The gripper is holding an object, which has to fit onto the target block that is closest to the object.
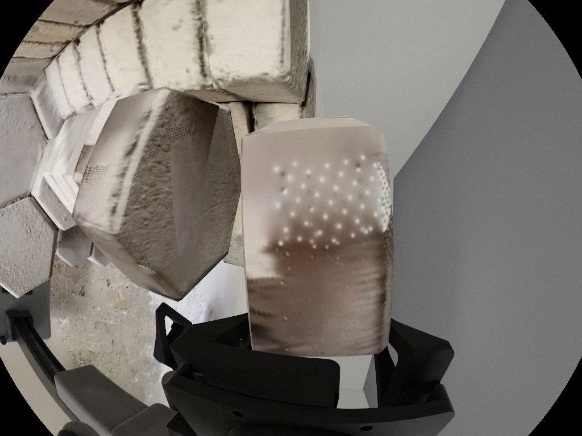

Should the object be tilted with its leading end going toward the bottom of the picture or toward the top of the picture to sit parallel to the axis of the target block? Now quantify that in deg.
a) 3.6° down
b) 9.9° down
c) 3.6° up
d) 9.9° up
d
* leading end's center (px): (281, 237)
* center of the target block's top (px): (203, 194)
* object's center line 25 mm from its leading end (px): (309, 236)
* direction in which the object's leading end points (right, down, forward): [-0.99, 0.05, 0.16]
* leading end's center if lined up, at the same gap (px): (286, 203)
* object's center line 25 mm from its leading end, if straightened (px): (308, 241)
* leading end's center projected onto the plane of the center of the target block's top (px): (199, 224)
